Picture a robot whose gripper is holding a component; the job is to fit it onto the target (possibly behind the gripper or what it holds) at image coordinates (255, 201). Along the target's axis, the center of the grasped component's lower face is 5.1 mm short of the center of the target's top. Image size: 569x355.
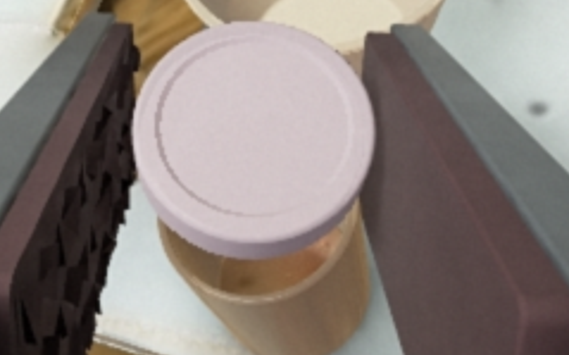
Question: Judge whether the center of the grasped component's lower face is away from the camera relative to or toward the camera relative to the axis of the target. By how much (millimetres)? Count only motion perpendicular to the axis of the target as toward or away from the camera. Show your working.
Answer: Bottom at [251, 145], target at [255, 201]
Gap along the axis ≈ 5.1 mm
Pushed straight on, it lands at [259, 165]
Its miss has a component of 31.8 px away from the camera
Scale that way ≈ 8.8 px/mm
Offset = 31.8 / 8.8 = 3.6 mm
Final answer: 3.6 mm away

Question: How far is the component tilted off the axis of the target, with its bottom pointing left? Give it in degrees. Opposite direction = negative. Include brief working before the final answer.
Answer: Bottom at [251, 145]
10 mm back along its center line: [255, 102]
If it were straight, that would be at [234, 99]
The difference has a component of 18.8 px right
At about 10.99 px/mm, that's 18.8 / 10.99 = 1.7 mm
Its top leans asin(1.7 / 10) = 10° that way, so its bottom points left
Final answer: 10

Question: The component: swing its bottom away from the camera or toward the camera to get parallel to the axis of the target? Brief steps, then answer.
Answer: Bottom at [251, 145]
10 mm back along its center line: [255, 102]
If it were straight, that would be at [234, 99]
The difference has a component of 9.1 px toward the camera
At about 9.6 px/mm, that's 9.1 / 9.6 = 0.9 mm
Its top leans asin(0.9 / 10) = 5° that way, so its bottom points away from the camera
Final answer: toward
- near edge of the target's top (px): [293, 298]
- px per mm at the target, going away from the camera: 9.0
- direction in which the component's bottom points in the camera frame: [0.00, 0.48, 0.88]
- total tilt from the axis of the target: 11 degrees
